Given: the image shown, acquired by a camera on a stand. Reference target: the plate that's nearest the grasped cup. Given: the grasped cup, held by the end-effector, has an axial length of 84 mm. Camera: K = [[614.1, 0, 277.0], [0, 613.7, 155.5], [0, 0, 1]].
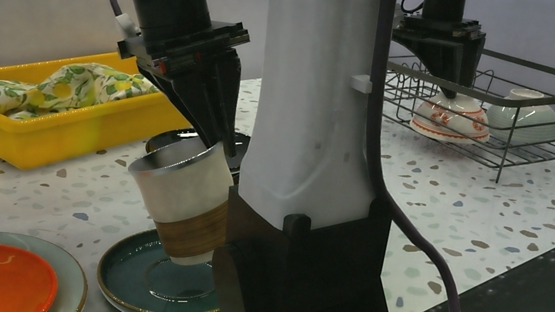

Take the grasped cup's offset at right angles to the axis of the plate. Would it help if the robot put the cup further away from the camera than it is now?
Yes

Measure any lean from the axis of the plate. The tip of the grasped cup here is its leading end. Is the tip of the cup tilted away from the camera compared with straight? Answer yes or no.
no

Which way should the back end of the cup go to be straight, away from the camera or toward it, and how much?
Toward the camera, 8 degrees.

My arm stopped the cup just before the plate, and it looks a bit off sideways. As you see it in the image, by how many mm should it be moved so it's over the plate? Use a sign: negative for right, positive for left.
+20.0 mm

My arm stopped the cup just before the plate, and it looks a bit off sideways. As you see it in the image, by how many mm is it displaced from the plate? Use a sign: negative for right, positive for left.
-20.0 mm

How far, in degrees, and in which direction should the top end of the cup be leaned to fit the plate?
20° to the right
